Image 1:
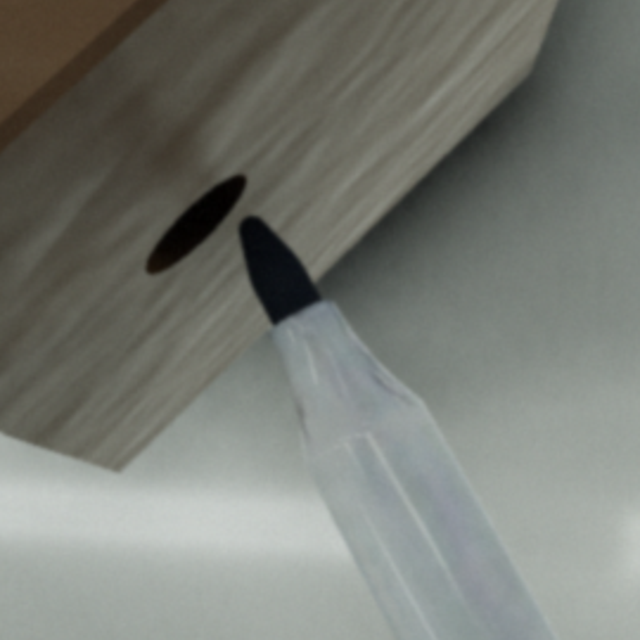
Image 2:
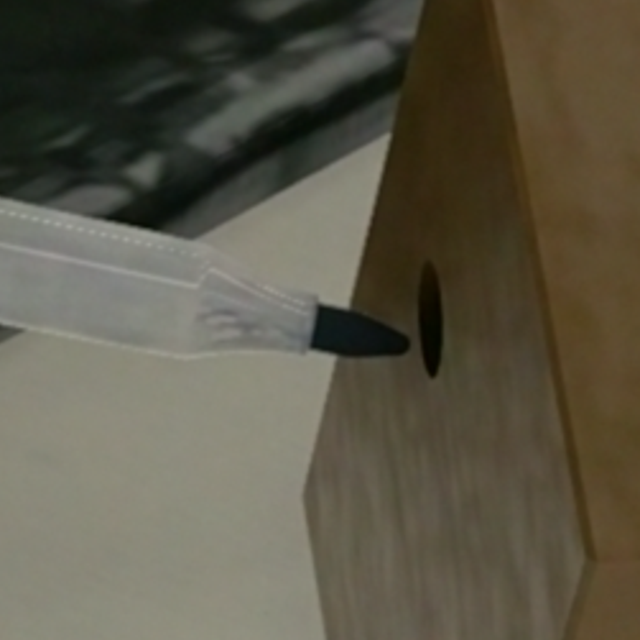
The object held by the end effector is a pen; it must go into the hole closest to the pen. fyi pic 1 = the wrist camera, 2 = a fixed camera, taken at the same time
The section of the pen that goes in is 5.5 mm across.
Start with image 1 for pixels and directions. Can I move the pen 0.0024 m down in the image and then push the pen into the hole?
Not yet. Swing the pen's rear end 17° up in the image, pivoting on its leading end. Then make that move, and guide it straight in.
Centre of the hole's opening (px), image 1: (196, 225)
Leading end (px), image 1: (245, 217)
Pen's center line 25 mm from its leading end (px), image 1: (445, 582)
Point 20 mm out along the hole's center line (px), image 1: (433, 456)
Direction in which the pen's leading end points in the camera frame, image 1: [-0.48, -0.87, 0.07]
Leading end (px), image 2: (410, 346)
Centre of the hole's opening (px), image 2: (430, 319)
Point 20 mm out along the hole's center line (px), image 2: (145, 329)
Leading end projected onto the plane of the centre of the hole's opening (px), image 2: (436, 345)
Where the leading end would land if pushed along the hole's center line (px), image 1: (224, 197)
